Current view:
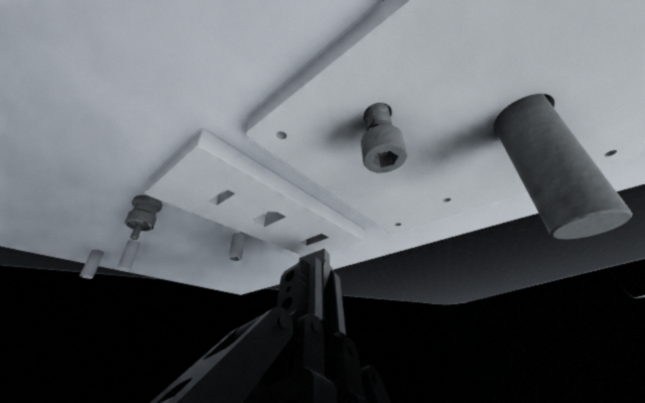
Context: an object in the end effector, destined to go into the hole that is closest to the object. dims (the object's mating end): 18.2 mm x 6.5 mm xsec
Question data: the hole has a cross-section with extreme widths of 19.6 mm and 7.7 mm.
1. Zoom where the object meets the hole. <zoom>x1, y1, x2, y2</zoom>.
<zoom>270, 190, 380, 300</zoom>
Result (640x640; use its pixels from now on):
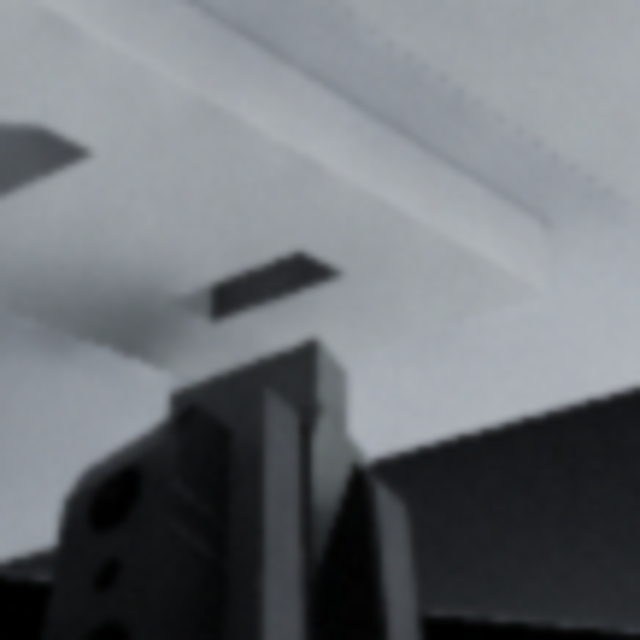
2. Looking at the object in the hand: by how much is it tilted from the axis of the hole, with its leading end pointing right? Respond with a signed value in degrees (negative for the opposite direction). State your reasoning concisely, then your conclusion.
Leading end at (258, 384)
10 mm back along its center line: (253, 459)
If it were straight, that would be at (258, 477)
The difference has a component of 5.0 px left
At about 9.83 px/mm, that's 5.0 / 9.83 = 0.5 mm
Its back end leans asin(0.5 / 10) = 3° that way, so its leading end points right
Answer: 3
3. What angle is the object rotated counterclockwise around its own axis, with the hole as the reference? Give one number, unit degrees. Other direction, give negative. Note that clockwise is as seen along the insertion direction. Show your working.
Across its leading end, its midline runs from (185, 411) to (333, 356)
Matched to the hole, that would run from (194, 419) to (324, 347)
So it's rolled about 10° clockwise
Answer: -10
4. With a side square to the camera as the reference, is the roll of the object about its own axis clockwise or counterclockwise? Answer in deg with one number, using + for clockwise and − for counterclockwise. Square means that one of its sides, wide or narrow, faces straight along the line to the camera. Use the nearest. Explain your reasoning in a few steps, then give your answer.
Across its leading end, its midline runs from (185, 411) to (333, 356)
Square to the camera, that would run from (172, 379) to (343, 389)
So it's rolled about 33° counterclockwise
Answer: -33
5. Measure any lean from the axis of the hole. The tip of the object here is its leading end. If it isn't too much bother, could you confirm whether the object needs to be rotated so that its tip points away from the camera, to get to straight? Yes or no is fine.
No
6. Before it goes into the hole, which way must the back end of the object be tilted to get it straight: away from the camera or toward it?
The back end must be tilted 21° away from the camera.
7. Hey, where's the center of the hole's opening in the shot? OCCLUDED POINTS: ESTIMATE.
(253, 289)
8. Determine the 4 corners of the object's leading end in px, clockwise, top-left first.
(169, 393), (318, 337), (348, 375), (201, 428)
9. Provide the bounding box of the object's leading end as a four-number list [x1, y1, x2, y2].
[169, 337, 348, 428]
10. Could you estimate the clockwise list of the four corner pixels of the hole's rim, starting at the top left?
(164, 303), (299, 252), (345, 275), (211, 323)
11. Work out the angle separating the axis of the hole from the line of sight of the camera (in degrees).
66
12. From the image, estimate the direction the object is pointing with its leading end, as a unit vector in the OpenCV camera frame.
[0.02, -0.59, 0.81]
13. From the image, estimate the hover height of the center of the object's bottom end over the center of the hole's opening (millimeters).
10.2
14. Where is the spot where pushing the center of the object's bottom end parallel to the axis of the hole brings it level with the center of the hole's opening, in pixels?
(258, 295)
